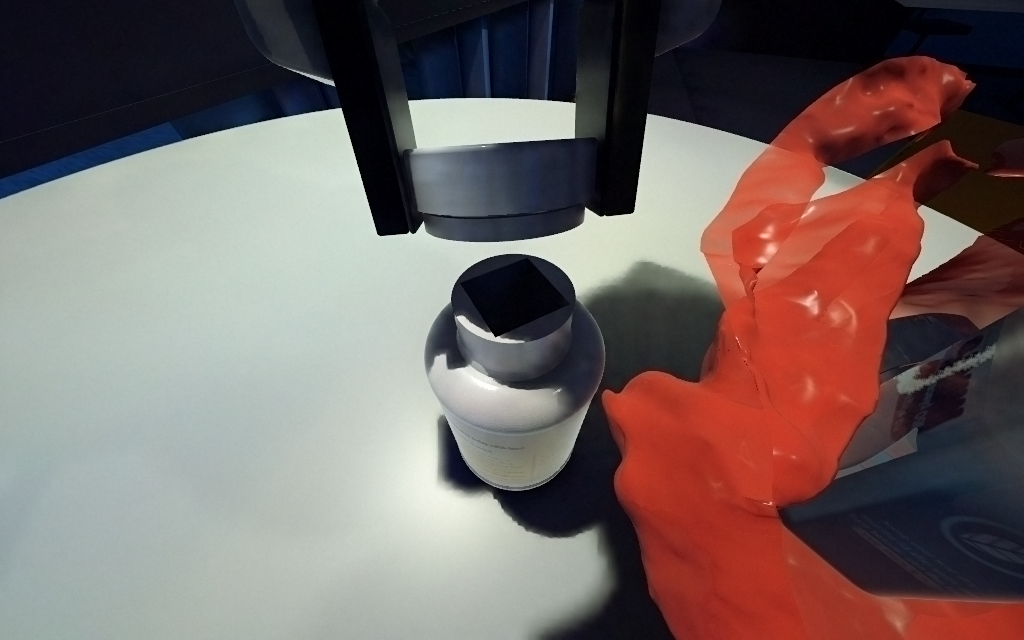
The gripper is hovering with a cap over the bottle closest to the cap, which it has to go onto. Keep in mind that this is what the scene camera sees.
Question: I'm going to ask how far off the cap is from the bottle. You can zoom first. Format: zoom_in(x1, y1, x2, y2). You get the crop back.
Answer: zoom_in(310, 60, 660, 410)
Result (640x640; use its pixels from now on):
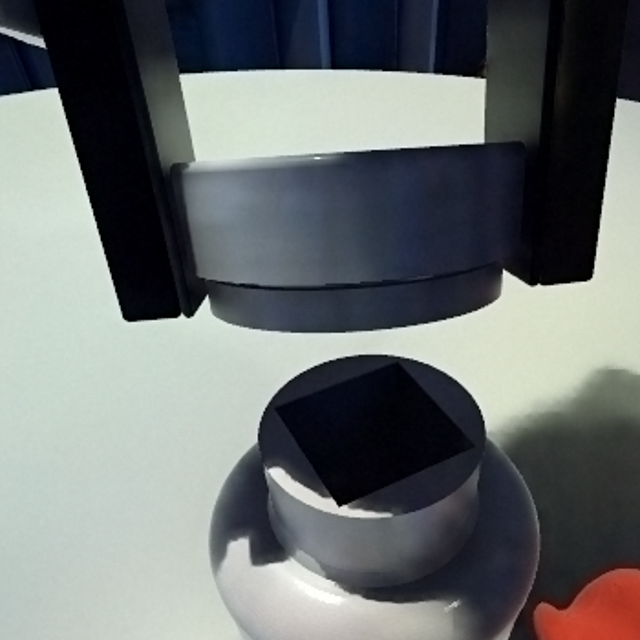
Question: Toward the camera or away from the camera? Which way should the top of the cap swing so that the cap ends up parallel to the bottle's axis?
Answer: Toward
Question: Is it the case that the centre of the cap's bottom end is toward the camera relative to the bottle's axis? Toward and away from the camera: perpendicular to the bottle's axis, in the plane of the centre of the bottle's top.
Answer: No
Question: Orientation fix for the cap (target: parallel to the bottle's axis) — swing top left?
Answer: No
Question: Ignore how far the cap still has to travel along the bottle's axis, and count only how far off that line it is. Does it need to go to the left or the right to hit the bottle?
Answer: right
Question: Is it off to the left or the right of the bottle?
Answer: left
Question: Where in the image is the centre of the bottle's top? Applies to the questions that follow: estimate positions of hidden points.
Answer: (371, 425)
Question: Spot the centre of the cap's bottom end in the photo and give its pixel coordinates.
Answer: (355, 293)
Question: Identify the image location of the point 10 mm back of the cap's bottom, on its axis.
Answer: (350, 206)
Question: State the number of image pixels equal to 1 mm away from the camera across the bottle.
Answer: 5.1
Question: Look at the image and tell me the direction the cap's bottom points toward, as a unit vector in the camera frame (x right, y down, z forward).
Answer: [0.06, 0.87, 0.49]
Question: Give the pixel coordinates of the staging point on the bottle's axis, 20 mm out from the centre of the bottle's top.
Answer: (369, 301)
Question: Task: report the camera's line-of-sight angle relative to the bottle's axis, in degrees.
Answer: 45°
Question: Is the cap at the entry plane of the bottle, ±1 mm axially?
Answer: No
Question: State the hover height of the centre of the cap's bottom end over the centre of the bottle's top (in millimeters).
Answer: 16.3 mm
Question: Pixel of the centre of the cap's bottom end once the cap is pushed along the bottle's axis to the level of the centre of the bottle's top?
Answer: (359, 390)
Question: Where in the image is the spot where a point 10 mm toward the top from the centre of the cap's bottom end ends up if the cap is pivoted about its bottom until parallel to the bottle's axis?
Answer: (352, 215)
